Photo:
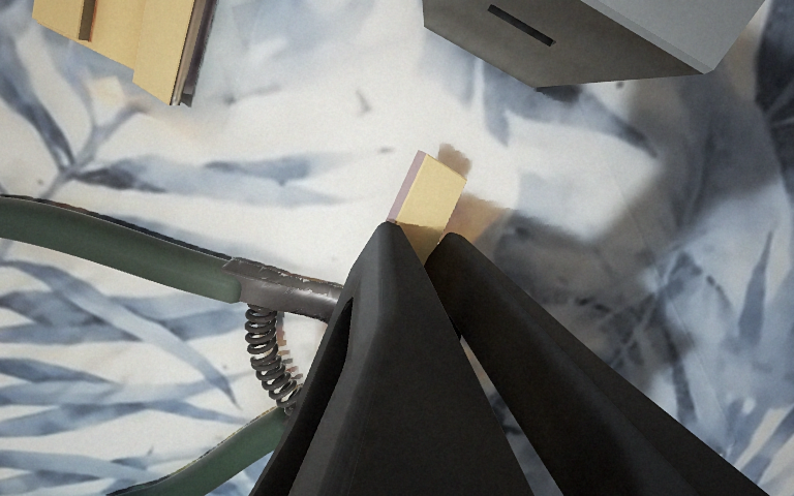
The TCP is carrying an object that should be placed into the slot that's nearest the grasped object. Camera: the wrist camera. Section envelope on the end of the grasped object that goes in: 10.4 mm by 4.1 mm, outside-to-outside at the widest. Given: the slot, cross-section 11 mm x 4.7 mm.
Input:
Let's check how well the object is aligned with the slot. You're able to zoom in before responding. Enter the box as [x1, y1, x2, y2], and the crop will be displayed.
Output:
[280, 0, 700, 420]
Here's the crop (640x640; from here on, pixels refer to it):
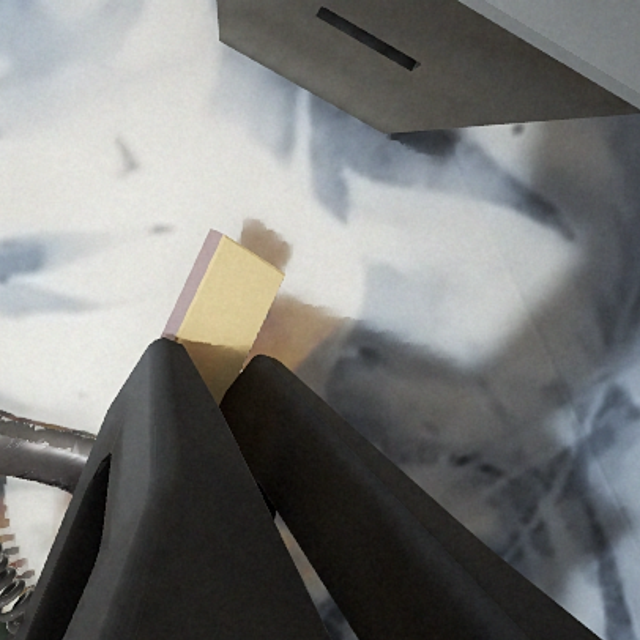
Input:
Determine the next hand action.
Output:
Swing the object's tail end 4° left and 9° away from the camera, pivoting on its leading end. Roll it 24° counterclockwise, as seen from its tail end. Move the object 6 mm towards the camera. Then guide it straight in.
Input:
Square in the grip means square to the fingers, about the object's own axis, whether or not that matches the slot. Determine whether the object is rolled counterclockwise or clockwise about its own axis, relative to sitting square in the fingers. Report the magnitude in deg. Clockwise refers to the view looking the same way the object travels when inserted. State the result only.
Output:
clockwise, 9°
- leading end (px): (252, 247)
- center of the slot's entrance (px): (368, 40)
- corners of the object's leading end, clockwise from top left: (210, 227), (224, 233), (293, 266), (276, 260)
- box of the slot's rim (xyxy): [314, 5, 425, 71]
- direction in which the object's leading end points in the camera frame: [0.41, -0.89, -0.20]
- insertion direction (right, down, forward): [0.45, -0.82, -0.35]
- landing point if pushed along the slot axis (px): (359, 52)
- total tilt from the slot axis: 9°
